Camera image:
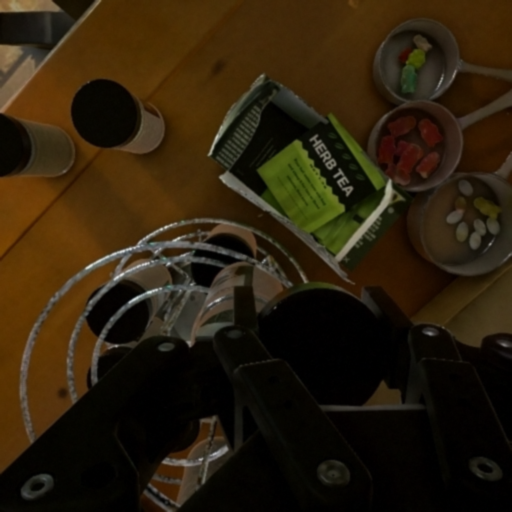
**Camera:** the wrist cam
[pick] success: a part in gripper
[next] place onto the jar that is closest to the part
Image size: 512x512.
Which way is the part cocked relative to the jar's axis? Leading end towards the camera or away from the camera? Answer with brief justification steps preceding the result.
Leading end at (313, 345)
10 mm back along its center line: (318, 354)
If it were straight, that would be at (316, 356)
The difference has a component of 2.2 px towards the camera
At about 2.89 px/mm, that's 2.2 / 2.89 = 0.8 mm
Its tail end leans asin(0.8 / 10) = 5° that way, so its leading end points away from the camera
Final answer: away
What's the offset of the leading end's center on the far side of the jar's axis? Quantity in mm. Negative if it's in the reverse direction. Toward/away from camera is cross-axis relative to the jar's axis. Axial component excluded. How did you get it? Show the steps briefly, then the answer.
Leading end at (313, 345), jar at (241, 343)
Gap along the axis ≈ 34.2 mm
Pushed straight on, it lands at (304, 314)
Its miss has a component of 24.2 px towards the camera
Scale that way ≈ 2.24 px/mm
Offset = 24.2 / 2.24 = 10.8 mm
Final answer: -10.8
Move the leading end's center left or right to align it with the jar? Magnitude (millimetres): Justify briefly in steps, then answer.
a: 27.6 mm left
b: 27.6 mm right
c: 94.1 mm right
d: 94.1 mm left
Leading end at (313, 345), jar at (241, 343)
Gap along the axis ≈ 34.2 mm
Pushed straight on, it lands at (304, 314)
Its miss has a component of 64.8 px right
Scale that way ≈ 2.35 px/mm
Offset = 64.8 / 2.35 = 27.6 mm
Final answer: a
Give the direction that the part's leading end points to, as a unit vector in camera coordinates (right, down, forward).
[-0.04, -0.10, 0.99]
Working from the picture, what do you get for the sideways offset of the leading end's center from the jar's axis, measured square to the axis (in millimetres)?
29.6
